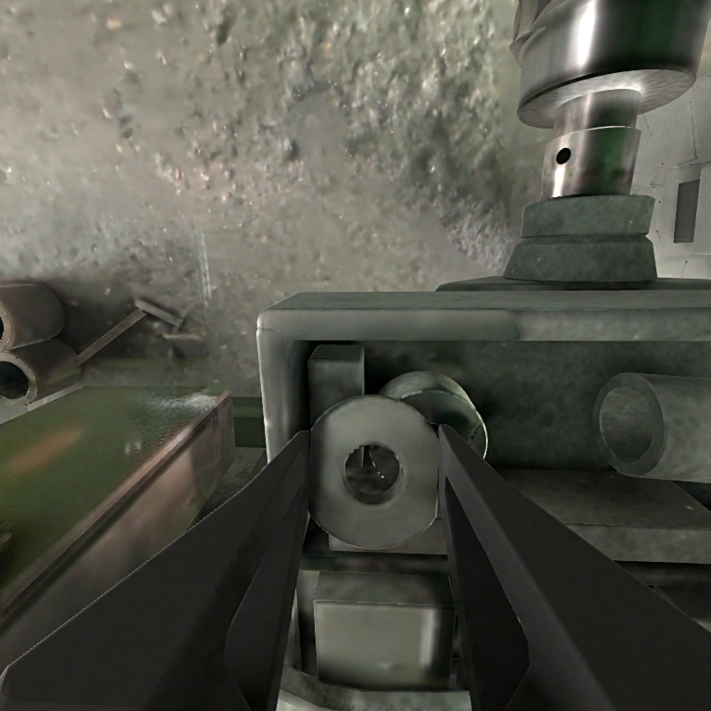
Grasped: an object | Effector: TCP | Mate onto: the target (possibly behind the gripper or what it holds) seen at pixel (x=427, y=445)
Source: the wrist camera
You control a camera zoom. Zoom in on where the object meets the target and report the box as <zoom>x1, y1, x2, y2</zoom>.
<zoom>260, 280, 630, 650</zoom>
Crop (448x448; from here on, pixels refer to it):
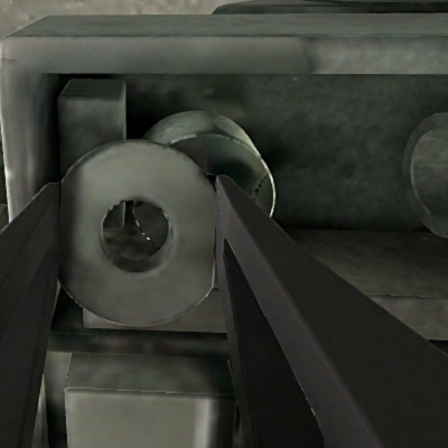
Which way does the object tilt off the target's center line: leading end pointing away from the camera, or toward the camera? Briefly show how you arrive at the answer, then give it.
If it were straight, the object would be seen about 33° from end-on
It's seen about 18° from end-on
Its rear end leans 33 - 18 = 15° toward the camera, so its leading end points away from the camera
Answer: Away
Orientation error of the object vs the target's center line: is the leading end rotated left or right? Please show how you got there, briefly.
Leading end at [135, 226]
10 mm back along its center line: [135, 239]
If it were straight, that would be at [135, 249]
The difference has a component of 1.5 px right
At about 4.12 px/mm, that's 1.5 / 4.12 = 0.4 mm
Its rear end leans asin(0.4 / 10) = 2° that way, so its leading end points left
Answer: Left
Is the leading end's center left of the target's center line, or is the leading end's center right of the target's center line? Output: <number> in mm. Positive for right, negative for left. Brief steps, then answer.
Leading end at [135, 226], target at [202, 201]
Gap along the axis ≈ 9.2 mm
Pushed straight on, it lands at [136, 207]
Its miss has a component of 66.8 px left
Scale that way ≈ 3.54 px/mm
Offset = 66.8 / 3.54 = 18.9 mm
Answer: -18.9
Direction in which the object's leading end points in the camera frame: [0.06, -0.01, 1.00]
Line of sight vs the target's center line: 31°
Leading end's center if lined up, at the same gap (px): [207, 219]
